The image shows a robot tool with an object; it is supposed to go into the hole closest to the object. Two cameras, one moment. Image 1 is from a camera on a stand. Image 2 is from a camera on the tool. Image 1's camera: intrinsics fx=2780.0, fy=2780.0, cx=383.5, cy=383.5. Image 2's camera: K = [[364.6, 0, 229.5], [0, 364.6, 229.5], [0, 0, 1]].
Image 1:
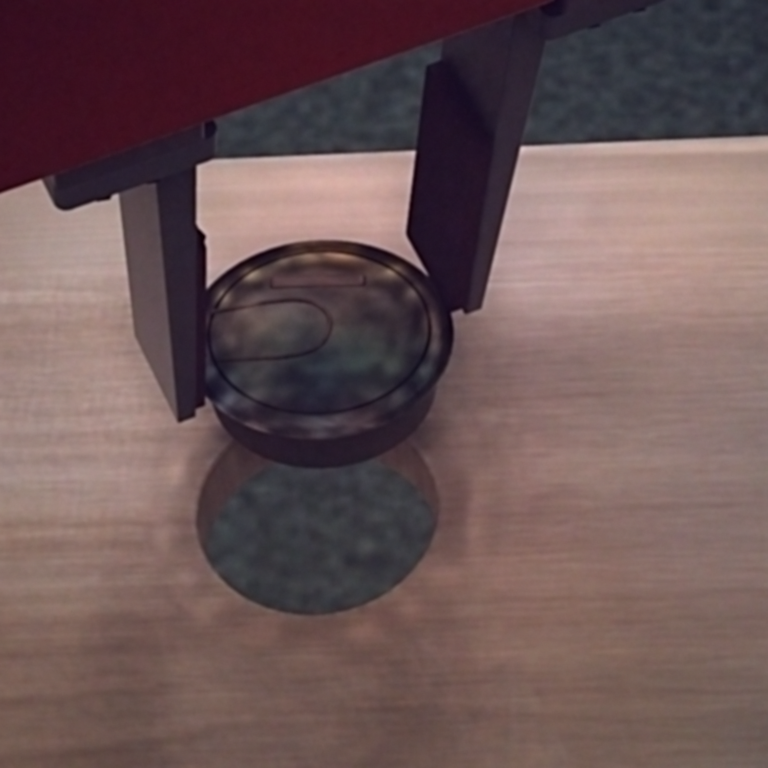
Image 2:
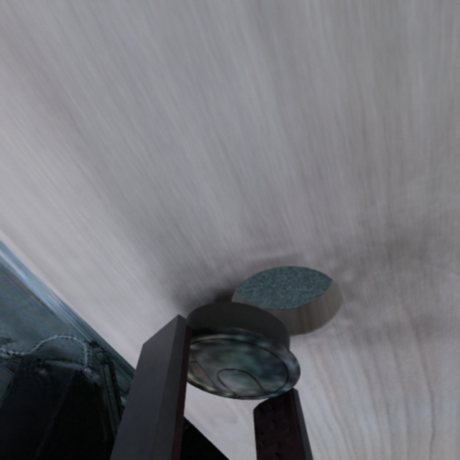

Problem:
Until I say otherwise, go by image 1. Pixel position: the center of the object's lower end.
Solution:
(323, 382)
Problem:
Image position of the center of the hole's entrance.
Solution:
(316, 508)
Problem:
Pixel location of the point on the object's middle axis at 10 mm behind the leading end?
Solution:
(320, 346)
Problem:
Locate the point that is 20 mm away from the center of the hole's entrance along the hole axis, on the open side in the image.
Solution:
(307, 449)
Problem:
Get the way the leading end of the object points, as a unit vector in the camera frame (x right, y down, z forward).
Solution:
[0.04, 0.67, 0.74]
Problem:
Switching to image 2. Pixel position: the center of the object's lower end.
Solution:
(236, 335)
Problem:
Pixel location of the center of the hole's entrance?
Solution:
(285, 305)
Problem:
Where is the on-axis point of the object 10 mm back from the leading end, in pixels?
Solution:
(232, 358)
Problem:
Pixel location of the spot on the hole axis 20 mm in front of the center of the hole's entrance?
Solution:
(291, 349)
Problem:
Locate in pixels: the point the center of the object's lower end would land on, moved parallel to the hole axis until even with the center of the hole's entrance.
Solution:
(236, 313)
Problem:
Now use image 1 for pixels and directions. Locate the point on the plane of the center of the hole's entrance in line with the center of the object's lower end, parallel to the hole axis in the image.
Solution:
(328, 413)
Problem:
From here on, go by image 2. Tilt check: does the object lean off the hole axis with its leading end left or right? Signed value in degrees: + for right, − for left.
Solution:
8
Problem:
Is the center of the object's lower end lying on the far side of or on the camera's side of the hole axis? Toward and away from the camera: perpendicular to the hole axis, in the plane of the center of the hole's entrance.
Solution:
far side
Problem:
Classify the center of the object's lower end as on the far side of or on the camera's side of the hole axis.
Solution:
far side
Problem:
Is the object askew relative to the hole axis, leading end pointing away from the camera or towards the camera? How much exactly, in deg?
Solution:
1° towards
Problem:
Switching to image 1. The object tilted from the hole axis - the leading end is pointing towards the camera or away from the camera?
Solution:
towards
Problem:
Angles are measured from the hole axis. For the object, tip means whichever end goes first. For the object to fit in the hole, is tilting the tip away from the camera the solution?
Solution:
Yes
